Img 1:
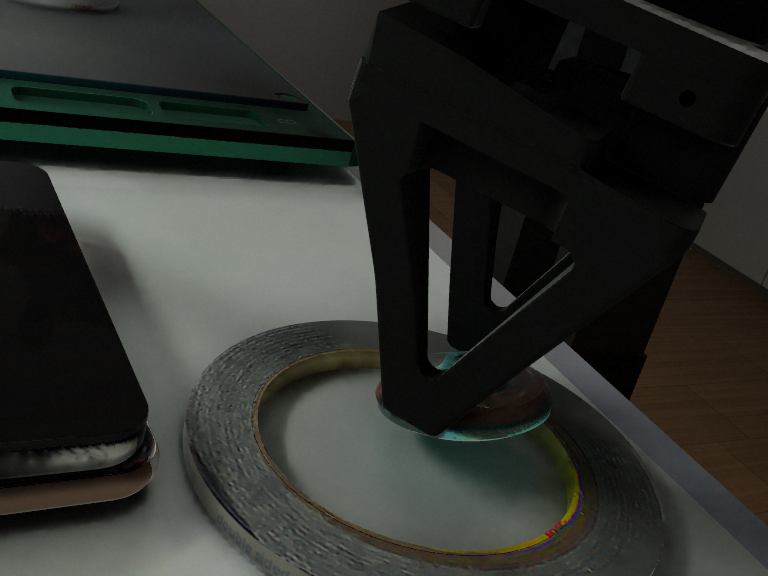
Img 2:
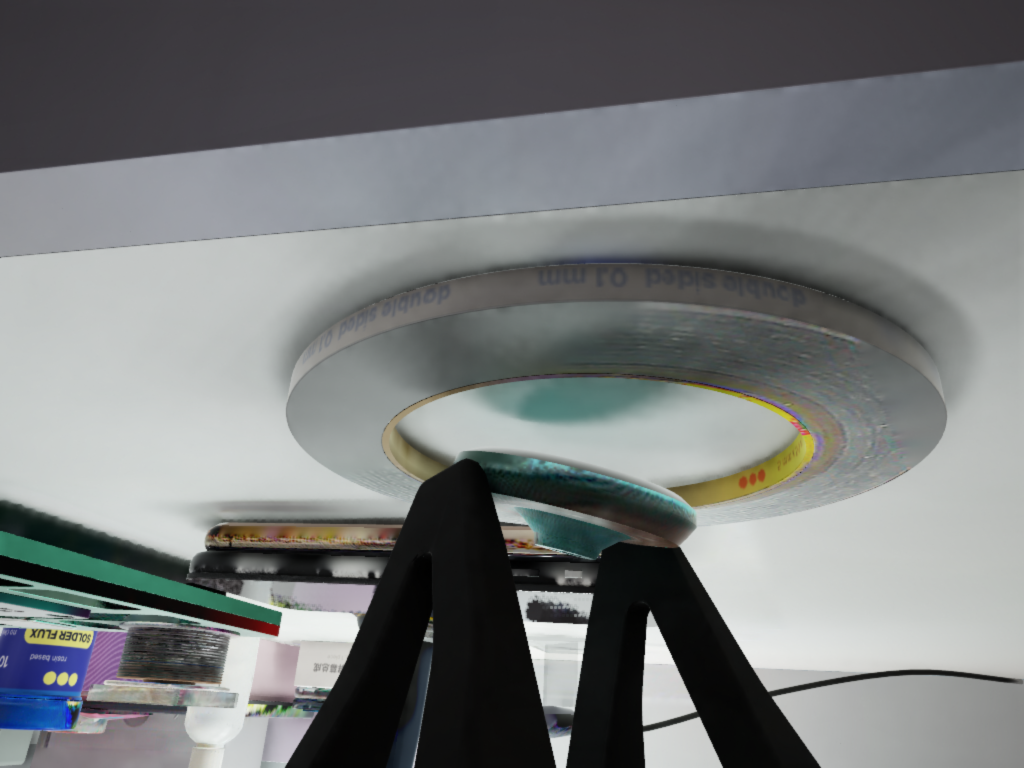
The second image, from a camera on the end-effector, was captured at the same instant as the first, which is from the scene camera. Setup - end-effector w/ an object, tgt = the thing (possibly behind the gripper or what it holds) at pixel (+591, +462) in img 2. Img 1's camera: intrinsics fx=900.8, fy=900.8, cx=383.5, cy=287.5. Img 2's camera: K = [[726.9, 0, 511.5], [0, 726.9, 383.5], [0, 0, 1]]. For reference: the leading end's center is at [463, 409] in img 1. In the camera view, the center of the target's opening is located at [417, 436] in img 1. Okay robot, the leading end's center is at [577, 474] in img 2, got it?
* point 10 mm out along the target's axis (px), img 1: [428, 402]
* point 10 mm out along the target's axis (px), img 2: [590, 512]
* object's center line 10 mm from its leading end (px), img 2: [564, 529]
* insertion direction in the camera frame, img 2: [0.05, -0.91, 0.41]
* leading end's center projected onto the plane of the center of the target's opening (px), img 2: [577, 441]
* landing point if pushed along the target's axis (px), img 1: [456, 429]

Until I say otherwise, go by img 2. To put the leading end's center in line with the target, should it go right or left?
right

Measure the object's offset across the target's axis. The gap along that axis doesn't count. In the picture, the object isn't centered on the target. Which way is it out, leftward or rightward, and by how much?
Leftward, 3 mm

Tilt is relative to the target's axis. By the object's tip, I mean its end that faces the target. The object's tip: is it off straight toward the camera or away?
Toward, by 9°.

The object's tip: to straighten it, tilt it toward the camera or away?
Away, by 9°.

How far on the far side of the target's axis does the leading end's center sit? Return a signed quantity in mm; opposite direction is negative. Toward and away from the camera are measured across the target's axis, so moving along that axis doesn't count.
-12

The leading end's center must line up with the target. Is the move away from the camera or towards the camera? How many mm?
away, 12 mm

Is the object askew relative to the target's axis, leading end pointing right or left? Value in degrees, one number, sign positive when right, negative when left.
12

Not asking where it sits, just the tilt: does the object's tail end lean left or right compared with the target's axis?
left

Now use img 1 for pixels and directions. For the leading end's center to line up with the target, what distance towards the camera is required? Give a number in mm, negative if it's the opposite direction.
8

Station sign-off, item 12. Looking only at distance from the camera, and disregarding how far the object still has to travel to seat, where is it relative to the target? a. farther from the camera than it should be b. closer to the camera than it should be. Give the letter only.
a
